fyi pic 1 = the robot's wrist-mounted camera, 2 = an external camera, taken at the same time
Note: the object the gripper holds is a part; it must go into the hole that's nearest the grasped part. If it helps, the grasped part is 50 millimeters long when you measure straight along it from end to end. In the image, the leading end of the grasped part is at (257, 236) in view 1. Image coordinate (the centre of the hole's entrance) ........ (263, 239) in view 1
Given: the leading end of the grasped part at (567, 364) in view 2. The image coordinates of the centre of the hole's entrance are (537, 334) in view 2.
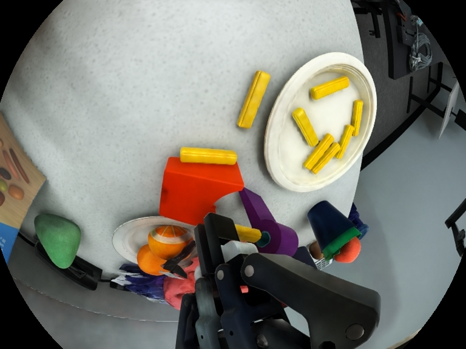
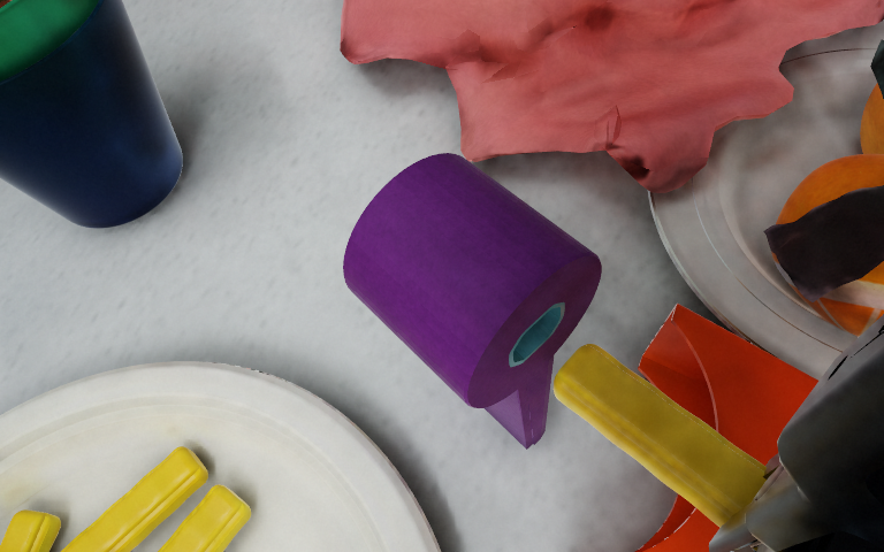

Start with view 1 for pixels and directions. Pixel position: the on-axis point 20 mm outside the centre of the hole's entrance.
(249, 236)

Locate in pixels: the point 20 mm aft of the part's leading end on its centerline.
(241, 233)

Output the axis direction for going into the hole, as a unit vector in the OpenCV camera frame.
[0.69, 0.41, 0.59]

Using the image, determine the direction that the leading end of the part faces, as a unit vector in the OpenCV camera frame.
[0.73, 0.37, 0.57]

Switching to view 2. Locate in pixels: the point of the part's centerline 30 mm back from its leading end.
(702, 466)

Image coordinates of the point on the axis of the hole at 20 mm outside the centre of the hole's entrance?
(616, 402)

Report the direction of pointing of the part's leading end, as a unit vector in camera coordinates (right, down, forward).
[-0.72, -0.55, 0.43]

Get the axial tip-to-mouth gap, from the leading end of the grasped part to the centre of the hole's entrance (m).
0.0080 m

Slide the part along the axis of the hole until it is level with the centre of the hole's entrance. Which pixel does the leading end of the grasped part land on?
(537, 339)

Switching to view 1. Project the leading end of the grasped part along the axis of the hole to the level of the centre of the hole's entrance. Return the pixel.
(262, 237)

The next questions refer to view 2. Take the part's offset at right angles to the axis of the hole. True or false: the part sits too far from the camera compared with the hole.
True

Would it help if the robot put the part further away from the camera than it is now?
No
